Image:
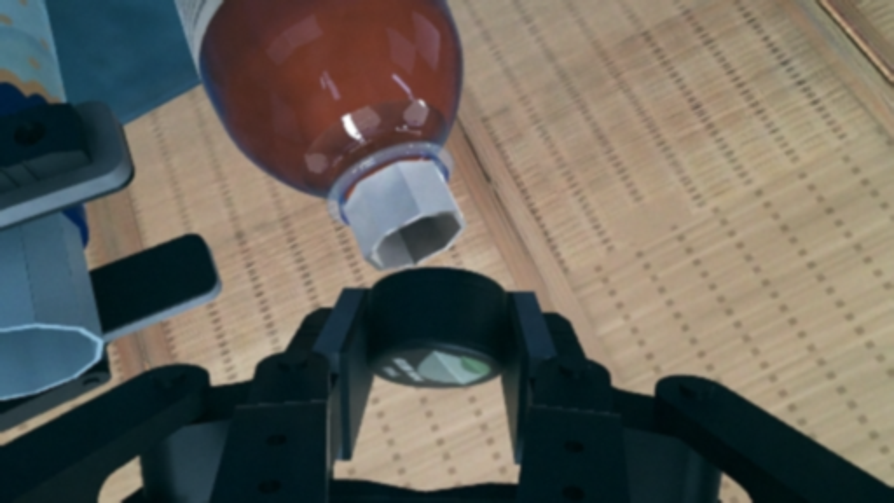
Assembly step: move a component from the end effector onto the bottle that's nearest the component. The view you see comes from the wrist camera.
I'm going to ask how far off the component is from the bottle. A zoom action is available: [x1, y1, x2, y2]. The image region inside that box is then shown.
[260, 160, 550, 450]
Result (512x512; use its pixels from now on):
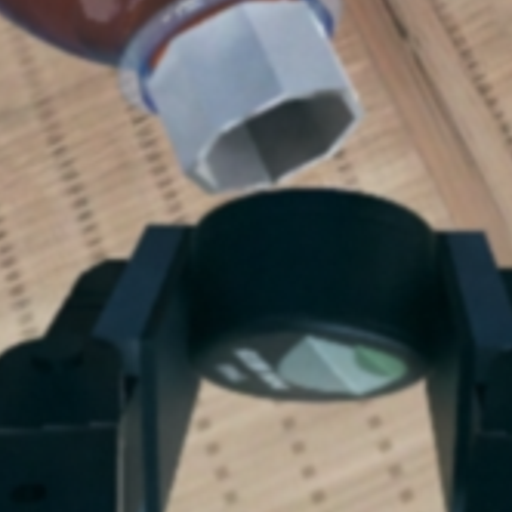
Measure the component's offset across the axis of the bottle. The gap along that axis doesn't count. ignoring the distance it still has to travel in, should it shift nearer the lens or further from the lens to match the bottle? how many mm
nearer the lens, 2 mm
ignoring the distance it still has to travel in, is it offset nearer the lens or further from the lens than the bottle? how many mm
further from the lens, 2 mm
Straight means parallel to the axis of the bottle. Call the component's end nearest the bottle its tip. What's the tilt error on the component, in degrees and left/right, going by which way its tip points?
23° right
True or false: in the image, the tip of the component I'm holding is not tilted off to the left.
True
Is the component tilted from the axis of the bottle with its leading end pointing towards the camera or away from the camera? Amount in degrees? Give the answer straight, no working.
7° away
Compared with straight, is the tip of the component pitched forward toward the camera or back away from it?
The tip is pitched back away from the camera.
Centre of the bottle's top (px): (277, 144)
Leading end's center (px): (314, 239)
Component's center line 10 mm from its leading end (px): (312, 314)
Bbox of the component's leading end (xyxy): [192, 185, 435, 285]
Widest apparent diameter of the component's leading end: 243 px
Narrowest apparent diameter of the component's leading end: 100 px
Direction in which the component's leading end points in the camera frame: [0.01, -0.88, 0.47]
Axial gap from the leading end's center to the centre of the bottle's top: 13 mm
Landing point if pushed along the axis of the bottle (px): (274, 152)
